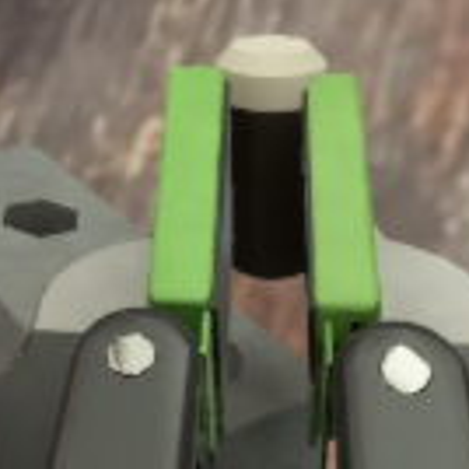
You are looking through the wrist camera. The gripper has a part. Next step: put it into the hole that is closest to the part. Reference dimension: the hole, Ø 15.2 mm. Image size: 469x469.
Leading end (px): [270, 262]
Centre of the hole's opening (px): [190, 355]
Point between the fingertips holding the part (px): [268, 130]
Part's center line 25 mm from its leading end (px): [270, 80]
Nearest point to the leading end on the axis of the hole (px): [207, 237]
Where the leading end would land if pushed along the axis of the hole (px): [251, 384]
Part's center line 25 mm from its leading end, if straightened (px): [298, 83]
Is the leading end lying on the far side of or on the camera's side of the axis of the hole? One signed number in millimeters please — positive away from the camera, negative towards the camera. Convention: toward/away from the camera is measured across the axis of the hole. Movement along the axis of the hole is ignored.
-4
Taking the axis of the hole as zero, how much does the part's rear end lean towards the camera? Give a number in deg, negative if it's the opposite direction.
-1
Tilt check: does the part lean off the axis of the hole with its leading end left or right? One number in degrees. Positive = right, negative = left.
8
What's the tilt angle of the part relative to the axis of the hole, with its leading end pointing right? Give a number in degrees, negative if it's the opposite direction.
8
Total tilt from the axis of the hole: 8°
